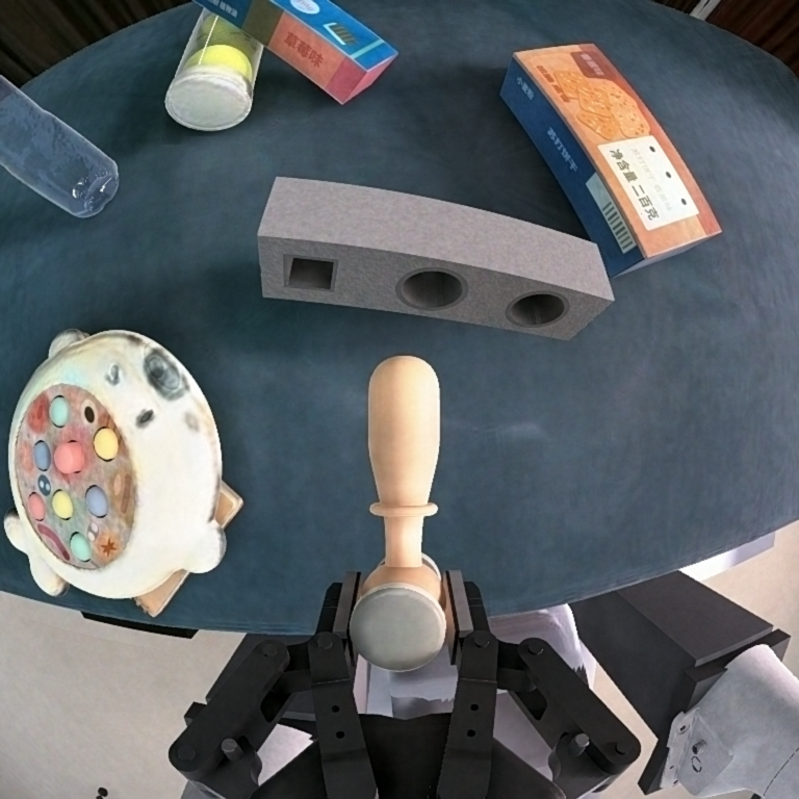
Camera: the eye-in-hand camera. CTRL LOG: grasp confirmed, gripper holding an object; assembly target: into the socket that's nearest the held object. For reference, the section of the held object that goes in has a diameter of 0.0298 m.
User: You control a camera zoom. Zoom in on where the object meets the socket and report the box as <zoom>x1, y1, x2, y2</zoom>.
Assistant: <zoom>80, 160, 550, 630</zoom>
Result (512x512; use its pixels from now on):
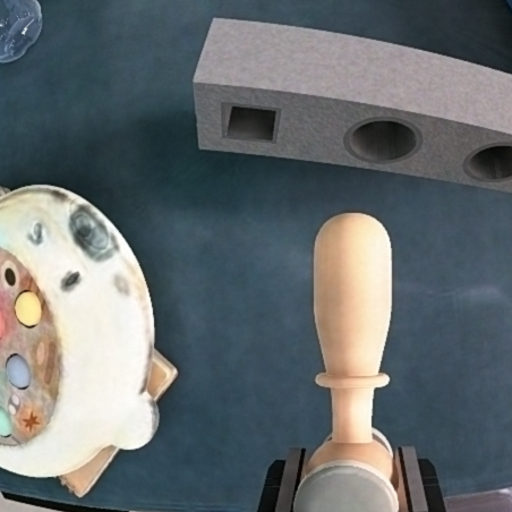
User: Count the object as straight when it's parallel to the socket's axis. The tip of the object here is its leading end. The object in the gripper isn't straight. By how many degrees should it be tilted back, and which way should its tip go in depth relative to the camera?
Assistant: 12°, tip away from the camera
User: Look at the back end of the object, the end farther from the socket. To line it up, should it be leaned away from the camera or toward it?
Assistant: Toward it
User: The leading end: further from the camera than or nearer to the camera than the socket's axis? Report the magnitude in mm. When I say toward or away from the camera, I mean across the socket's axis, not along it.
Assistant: Nearer, 7.0 mm
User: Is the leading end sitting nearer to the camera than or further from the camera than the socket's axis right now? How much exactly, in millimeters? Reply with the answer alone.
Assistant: Nearer, 7.0 mm
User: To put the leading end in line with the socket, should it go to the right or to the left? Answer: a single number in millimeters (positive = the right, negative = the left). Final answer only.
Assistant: 13.3
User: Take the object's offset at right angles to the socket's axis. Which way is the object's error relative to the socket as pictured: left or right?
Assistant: Left
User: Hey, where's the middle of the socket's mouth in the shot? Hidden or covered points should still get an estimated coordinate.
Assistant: (383, 141)
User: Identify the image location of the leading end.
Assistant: (352, 215)
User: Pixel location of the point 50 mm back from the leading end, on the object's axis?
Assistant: (352, 342)
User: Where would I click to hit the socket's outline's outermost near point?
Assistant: (383, 120)
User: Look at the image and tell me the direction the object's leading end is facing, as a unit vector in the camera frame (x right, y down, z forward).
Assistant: [0.00, -0.98, 0.17]
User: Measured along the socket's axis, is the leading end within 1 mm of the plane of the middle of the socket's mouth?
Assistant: No
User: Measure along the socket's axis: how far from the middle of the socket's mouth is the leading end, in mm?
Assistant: 41.5 mm
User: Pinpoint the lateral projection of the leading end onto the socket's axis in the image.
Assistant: (385, 222)
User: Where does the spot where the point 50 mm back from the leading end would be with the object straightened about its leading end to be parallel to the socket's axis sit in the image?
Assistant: (351, 339)
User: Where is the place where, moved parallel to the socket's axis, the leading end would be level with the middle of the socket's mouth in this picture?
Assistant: (353, 132)
